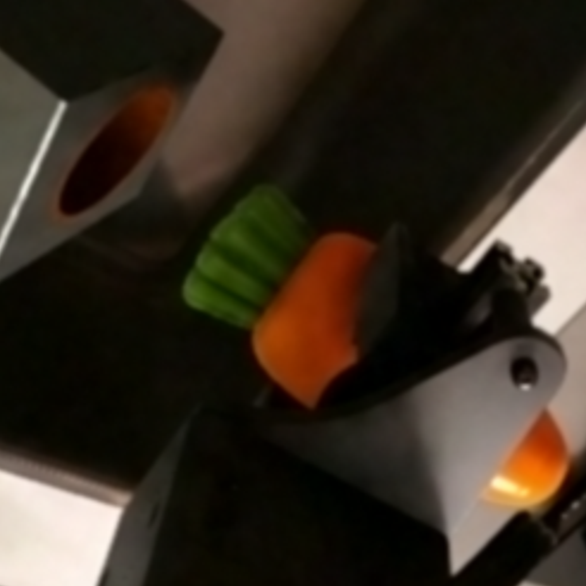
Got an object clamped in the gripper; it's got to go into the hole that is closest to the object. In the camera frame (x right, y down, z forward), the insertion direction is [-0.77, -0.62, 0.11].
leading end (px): (213, 229)
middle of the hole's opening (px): (117, 152)
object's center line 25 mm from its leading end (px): (305, 297)
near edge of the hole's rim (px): (96, 135)
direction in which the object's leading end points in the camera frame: [-0.81, -0.59, 0.05]
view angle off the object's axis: 83°

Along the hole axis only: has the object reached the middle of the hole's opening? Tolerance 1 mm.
no
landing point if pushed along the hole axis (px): (113, 147)

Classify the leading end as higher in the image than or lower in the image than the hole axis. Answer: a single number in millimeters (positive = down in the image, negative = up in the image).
0

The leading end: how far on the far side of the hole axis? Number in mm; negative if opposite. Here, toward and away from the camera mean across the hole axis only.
-5

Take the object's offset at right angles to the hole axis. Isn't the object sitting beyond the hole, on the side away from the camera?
No

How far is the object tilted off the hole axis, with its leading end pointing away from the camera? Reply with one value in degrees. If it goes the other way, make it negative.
-4

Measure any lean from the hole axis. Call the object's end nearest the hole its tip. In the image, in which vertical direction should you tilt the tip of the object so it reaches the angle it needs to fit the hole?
Up

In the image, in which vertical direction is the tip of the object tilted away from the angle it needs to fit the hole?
Down
